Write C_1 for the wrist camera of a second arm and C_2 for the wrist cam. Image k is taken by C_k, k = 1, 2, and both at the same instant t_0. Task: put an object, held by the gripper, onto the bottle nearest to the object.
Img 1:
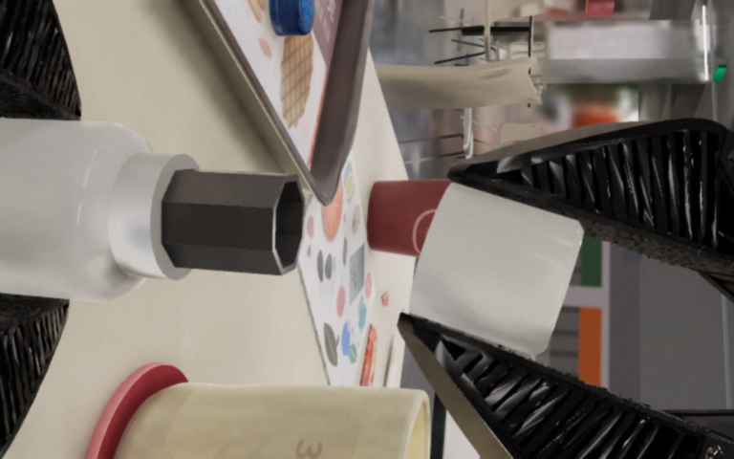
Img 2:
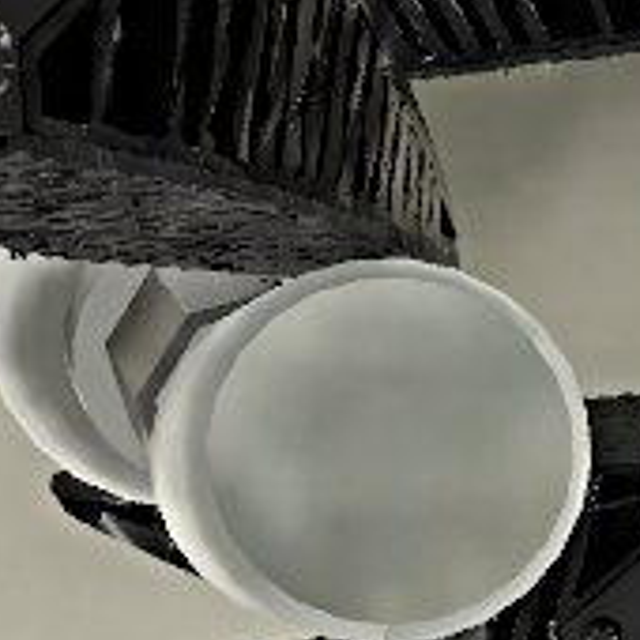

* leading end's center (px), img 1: [432, 248]
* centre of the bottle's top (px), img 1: [289, 224]
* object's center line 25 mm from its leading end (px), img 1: [556, 288]
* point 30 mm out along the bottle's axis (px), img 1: [433, 233]
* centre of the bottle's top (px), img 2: [272, 408]
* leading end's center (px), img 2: [340, 454]
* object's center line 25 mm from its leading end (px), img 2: [393, 451]
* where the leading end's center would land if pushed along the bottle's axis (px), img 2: [273, 375]
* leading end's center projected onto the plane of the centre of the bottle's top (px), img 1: [288, 238]
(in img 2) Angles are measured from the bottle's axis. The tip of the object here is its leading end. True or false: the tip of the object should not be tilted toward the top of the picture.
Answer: False
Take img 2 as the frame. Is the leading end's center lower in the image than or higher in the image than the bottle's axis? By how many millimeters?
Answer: higher, 3 mm
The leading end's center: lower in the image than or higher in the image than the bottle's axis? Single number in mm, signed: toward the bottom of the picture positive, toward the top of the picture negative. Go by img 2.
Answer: -3
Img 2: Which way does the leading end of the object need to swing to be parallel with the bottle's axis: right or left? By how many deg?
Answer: left, 1 degree
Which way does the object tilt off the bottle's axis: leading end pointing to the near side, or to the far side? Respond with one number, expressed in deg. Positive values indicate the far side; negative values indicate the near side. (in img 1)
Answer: 0
